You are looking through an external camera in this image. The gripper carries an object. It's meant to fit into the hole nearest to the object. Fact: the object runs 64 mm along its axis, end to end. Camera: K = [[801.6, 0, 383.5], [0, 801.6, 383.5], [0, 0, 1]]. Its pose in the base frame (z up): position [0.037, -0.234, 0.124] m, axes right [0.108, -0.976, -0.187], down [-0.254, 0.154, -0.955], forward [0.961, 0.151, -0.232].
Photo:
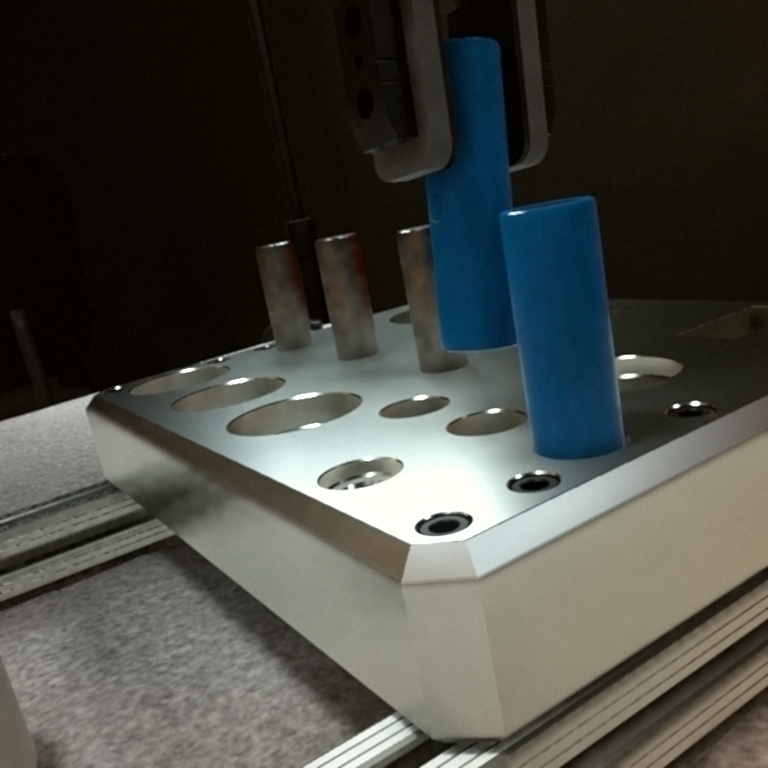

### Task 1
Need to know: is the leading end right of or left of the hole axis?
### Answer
right
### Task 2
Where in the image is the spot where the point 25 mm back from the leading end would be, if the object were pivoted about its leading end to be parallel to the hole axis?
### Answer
(464, 235)
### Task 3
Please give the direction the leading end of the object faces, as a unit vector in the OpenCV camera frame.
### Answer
[0.11, 0.98, 0.16]
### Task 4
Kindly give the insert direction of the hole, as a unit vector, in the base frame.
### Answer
[0.00, 0.00, -1.00]
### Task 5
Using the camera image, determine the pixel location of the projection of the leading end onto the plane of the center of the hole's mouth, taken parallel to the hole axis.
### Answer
(495, 425)
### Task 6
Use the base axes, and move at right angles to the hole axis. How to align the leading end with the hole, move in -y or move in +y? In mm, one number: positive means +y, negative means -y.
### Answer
+2.0
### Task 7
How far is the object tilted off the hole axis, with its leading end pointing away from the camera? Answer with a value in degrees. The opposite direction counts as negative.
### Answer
-5
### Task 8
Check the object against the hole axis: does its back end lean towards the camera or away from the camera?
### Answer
away
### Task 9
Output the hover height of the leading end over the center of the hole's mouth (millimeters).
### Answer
18.9
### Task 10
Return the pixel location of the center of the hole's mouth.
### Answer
(486, 422)
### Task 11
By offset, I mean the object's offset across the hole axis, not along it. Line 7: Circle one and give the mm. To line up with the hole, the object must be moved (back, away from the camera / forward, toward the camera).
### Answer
Back, away from the camera, 3.4 mm
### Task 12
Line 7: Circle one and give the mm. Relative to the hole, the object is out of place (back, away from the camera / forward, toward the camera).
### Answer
Forward, toward the camera, 3.4 mm
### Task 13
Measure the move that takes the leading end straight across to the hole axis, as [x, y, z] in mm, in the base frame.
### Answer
[3.4, 2.0, 0.0]
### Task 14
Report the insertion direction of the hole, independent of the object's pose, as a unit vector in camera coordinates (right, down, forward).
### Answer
[0.19, 0.95, 0.23]
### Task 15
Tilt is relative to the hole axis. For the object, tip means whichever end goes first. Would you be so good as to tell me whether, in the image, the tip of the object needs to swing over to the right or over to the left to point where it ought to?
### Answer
It needs to swing 4° over to the right.
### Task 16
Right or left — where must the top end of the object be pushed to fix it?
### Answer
It must be pushed to the left.
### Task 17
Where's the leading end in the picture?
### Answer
(482, 346)
